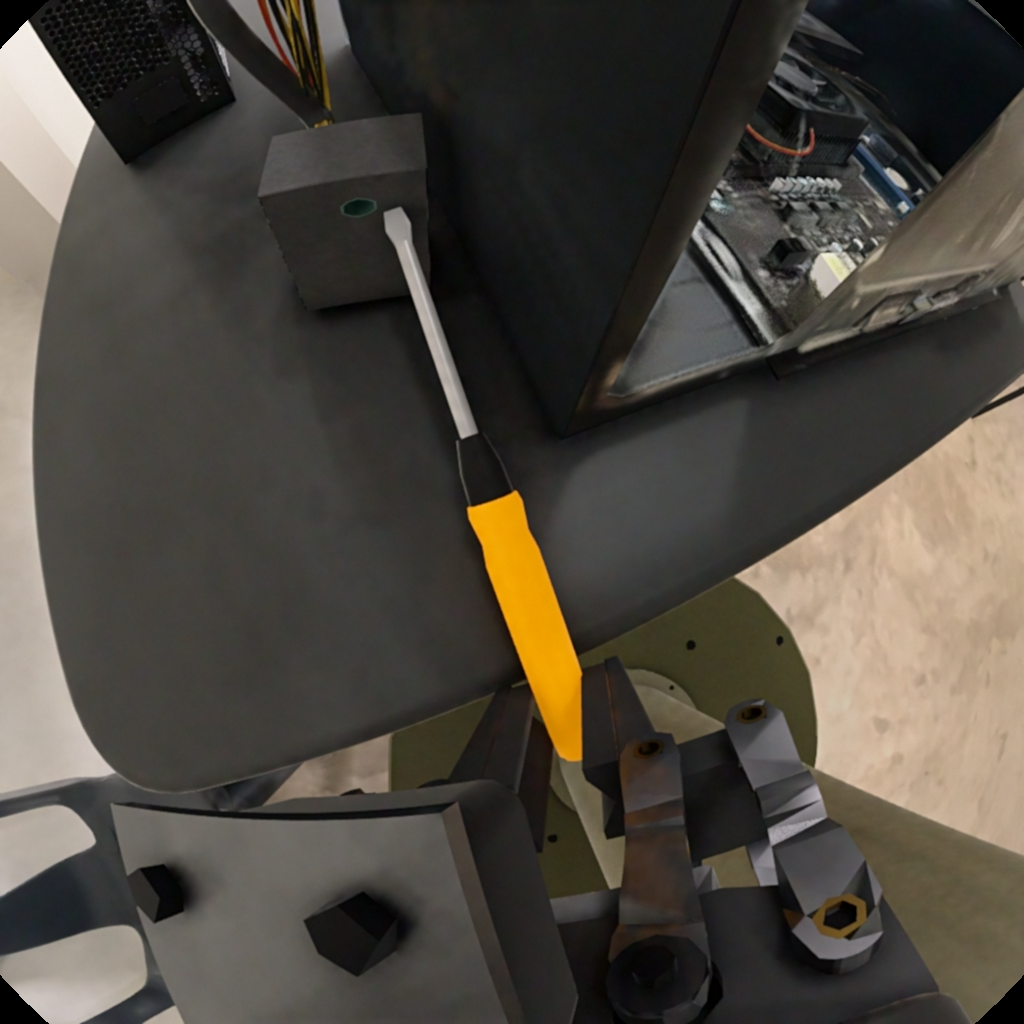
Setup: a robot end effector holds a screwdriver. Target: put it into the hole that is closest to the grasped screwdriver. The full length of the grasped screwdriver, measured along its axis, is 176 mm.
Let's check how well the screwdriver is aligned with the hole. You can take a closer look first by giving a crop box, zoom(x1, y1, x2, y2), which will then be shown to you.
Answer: zoom(320, 140, 480, 300)
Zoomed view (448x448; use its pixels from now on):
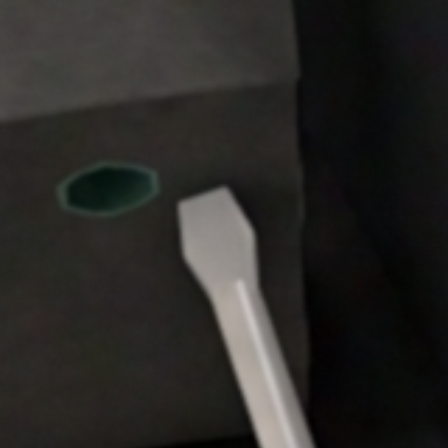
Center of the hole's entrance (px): [107, 189]
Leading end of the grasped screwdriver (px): [202, 197]
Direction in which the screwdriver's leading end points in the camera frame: [-0.33, -0.94, -0.12]
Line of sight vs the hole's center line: 42°
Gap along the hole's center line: 2.3 mm
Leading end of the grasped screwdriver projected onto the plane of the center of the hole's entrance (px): [202, 183]
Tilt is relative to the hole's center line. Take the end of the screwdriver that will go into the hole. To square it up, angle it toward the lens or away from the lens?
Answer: Away from the lens
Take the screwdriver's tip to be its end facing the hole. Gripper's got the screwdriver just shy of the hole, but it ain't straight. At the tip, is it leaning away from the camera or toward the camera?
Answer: Toward
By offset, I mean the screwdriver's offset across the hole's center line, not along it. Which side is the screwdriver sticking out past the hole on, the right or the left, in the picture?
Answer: right
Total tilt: 19°
